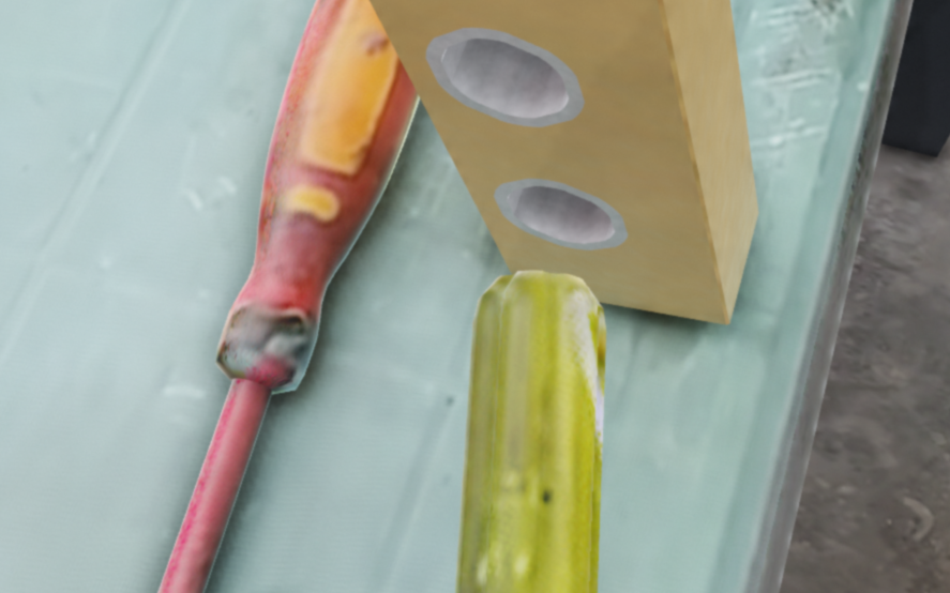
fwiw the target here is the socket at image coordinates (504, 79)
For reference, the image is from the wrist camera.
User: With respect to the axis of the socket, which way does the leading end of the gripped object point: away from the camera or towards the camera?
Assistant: Towards
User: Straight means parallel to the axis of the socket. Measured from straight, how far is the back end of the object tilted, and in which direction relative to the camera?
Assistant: 4.7°, away from the camera
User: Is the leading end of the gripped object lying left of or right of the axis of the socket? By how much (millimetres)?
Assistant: 15.6 mm right
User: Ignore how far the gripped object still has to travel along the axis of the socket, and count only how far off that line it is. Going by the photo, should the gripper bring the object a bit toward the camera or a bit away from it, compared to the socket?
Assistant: A bit away from the camera, 11.8 mm.
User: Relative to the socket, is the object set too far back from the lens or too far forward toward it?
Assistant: Too far forward toward the lens, 11.8 mm.
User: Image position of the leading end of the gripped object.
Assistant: (541, 283)
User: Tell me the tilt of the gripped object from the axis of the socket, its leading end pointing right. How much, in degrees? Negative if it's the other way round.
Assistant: -15.4
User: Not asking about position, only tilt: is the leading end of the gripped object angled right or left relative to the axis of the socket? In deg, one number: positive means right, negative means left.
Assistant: -15.4
